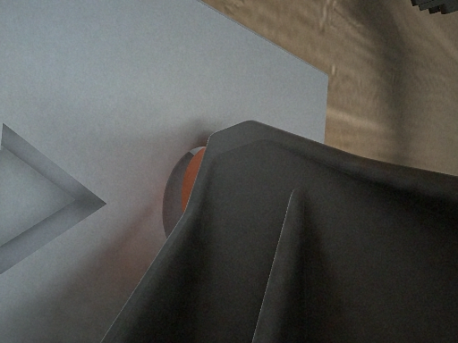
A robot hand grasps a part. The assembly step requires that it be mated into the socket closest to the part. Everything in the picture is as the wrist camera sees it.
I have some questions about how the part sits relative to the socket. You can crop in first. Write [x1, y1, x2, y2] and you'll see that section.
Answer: [90, 60, 360, 330]
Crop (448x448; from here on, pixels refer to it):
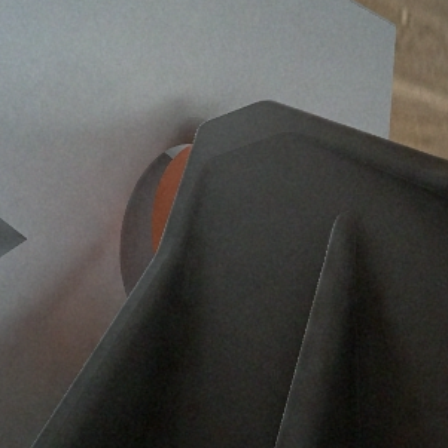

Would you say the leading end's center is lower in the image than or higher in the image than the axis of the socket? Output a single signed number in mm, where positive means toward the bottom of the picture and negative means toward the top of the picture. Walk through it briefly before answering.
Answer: Leading end at (209, 225), socket at (188, 241)
Gap along the axis ≈ 2.8 mm
Pushed straight in, it lands at (195, 224)
Its miss has a component of 17.8 px toward the top of the picture
Scale that way ≈ 6.24 px/mm
Offset = 17.8 / 6.24 = 2.9 mm
Final answer: -2.9

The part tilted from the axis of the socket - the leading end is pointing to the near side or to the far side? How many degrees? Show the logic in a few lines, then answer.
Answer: Leading end at (209, 225)
10 mm back along its center line: (261, 226)
If it were straight, that would be at (262, 230)
The difference has a component of 0.9 px to the near side
At about 3.67 px/mm, that's 0.9 / 3.67 = 0.2 mm
Its back end leans asin(0.2 / 10) = 1° that way, so its leading end points to the far side
Final answer: far side, 1 degree

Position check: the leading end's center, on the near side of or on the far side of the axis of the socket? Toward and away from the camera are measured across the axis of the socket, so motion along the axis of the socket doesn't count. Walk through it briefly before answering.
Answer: Leading end at (209, 225), socket at (188, 241)
Gap along the axis ≈ 2.8 mm
Pushed straight in, it lands at (195, 224)
Its miss has a component of 5.6 px to the far side
Scale that way ≈ 3.91 px/mm
Offset = 5.6 / 3.91 = 1.4 mm
Final answer: far side

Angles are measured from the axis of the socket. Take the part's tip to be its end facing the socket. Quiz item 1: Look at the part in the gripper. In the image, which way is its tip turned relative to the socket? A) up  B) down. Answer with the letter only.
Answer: B

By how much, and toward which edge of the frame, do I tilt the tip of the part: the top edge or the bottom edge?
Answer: 3° toward the top edge
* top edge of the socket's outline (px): (198, 145)
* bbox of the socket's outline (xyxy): [120, 144, 244, 339]
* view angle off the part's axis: 51 degrees
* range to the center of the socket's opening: 12.2 cm
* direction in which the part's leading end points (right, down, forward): [-0.80, 0.02, 0.60]
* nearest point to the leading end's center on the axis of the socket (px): (202, 242)
